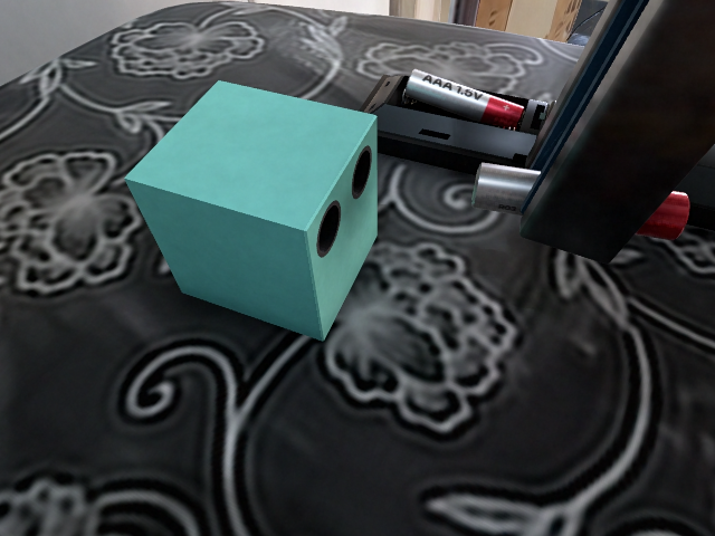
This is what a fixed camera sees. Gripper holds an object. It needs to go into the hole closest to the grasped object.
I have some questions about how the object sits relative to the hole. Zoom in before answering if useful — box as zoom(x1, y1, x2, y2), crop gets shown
zoom(320, 20, 580, 280)
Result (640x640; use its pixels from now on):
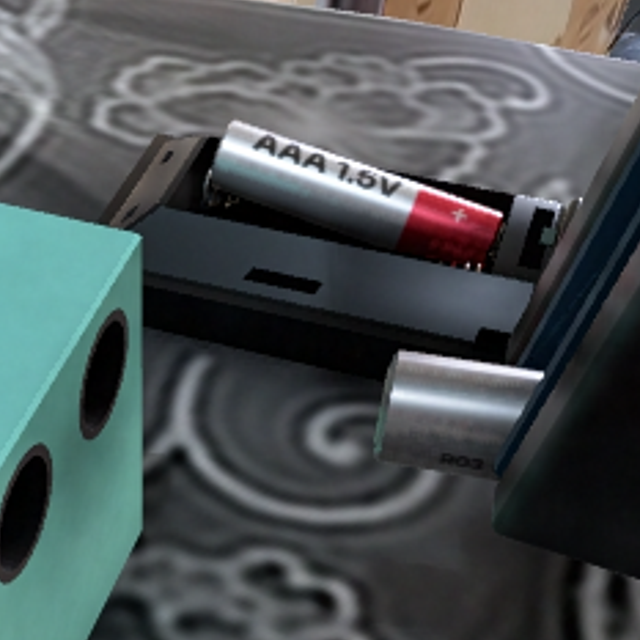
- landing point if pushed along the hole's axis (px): x=99, y=336

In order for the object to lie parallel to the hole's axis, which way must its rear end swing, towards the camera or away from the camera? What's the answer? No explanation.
towards

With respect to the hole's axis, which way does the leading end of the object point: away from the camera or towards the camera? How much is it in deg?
towards, 5.2°

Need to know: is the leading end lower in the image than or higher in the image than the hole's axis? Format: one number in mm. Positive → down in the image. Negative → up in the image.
-3.6

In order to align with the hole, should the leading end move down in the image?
yes

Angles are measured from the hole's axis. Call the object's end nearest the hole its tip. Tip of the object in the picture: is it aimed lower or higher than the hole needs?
lower

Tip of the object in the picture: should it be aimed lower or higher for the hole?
higher
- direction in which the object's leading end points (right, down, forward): [-0.97, -0.19, 0.18]
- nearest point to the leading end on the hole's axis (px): x=374, y=443

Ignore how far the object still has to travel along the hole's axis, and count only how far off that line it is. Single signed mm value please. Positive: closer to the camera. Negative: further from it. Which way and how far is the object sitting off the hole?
4.8

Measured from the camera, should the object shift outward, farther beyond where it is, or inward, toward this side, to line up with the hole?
Outward
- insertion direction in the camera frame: [-0.93, -0.28, 0.25]
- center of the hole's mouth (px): x=104, y=375
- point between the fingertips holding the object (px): x=604, y=456
